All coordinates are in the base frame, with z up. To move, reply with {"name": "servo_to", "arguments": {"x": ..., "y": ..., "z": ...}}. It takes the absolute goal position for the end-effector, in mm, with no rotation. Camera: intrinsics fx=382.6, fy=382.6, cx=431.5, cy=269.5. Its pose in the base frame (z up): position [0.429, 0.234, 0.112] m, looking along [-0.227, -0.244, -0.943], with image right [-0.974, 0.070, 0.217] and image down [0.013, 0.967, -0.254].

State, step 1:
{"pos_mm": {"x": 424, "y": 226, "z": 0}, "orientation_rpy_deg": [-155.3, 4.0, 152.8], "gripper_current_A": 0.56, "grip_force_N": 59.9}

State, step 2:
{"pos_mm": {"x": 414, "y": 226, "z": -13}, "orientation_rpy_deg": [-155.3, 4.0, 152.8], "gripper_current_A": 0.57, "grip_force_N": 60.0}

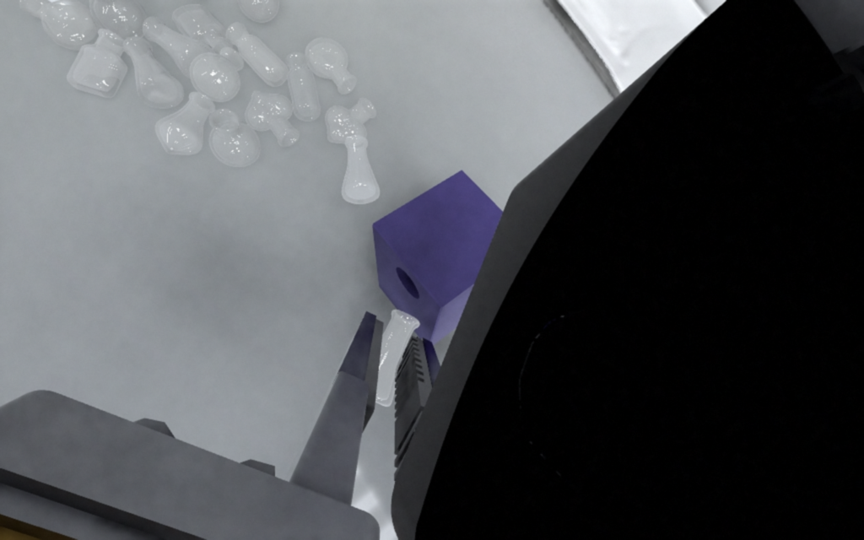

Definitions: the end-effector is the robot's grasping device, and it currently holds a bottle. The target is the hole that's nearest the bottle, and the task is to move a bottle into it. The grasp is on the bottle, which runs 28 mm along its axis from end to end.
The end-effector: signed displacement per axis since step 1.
{"x": -10, "y": 0, "z": -13}

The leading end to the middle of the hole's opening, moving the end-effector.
{"name": "servo_to", "arguments": {"x": 415, "y": 217, "z": -4}}
